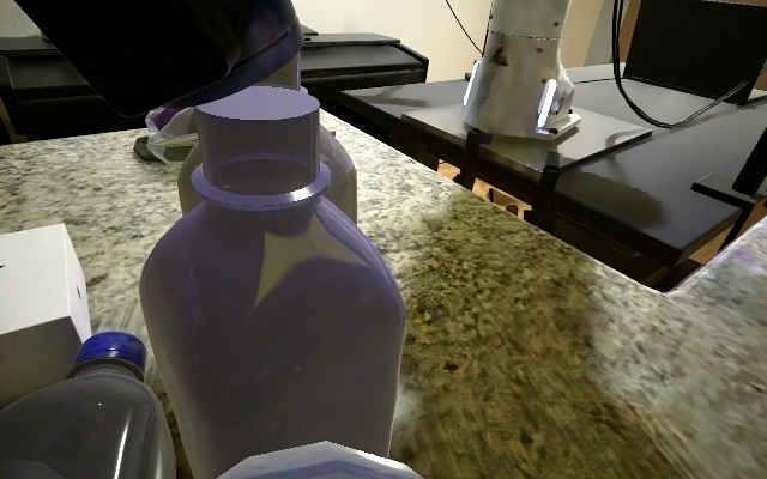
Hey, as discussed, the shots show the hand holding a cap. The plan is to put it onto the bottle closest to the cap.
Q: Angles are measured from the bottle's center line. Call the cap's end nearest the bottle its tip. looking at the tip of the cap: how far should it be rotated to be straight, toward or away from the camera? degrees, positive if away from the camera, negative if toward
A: -6°

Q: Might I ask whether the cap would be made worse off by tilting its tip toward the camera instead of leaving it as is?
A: No

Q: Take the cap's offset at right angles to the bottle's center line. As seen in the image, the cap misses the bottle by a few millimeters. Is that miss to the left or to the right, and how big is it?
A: To the left, 5 mm

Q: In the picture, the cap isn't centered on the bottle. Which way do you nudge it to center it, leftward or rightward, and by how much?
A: Rightward, 5 mm

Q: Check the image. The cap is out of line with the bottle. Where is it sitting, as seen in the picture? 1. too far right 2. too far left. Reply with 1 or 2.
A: 2

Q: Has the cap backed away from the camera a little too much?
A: No

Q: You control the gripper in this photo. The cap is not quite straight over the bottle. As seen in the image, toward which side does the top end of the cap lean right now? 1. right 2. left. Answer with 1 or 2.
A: 2

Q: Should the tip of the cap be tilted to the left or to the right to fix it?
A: The tip should be tilted to the left.

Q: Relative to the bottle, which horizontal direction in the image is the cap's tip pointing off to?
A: Right
